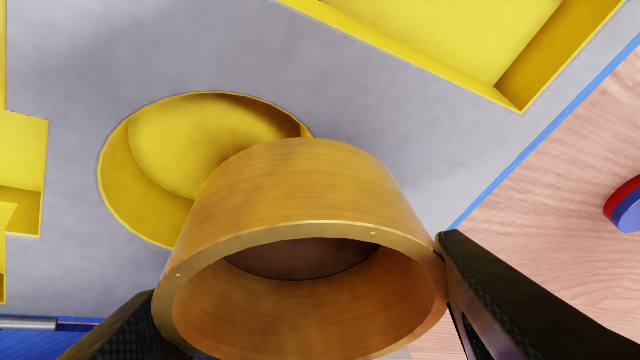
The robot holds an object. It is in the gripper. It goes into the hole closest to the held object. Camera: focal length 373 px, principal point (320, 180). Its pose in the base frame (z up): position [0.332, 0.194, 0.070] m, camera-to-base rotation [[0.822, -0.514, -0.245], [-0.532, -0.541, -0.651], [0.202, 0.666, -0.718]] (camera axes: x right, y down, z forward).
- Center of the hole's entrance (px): (220, 189)
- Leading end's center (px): (300, 217)
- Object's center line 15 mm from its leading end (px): (304, 269)
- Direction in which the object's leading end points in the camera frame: [-0.09, -0.68, 0.73]
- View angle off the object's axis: 49 degrees
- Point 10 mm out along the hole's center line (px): (220, 216)
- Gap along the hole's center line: 16 mm
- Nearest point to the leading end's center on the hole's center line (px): (221, 234)
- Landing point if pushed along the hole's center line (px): (291, 175)
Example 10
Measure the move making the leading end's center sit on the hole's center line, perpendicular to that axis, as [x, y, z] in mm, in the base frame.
[-17.2, 9.5, 0.0]
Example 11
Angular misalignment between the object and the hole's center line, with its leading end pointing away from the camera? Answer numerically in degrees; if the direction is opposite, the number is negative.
-1
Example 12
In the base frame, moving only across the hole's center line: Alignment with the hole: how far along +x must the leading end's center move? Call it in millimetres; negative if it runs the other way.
-17
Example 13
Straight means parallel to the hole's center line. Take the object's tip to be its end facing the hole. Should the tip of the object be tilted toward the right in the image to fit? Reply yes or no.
no
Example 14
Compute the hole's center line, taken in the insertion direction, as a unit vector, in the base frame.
[0.00, 0.00, -1.00]
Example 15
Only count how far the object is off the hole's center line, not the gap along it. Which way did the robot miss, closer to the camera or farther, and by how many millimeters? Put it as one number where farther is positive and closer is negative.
-2 mm
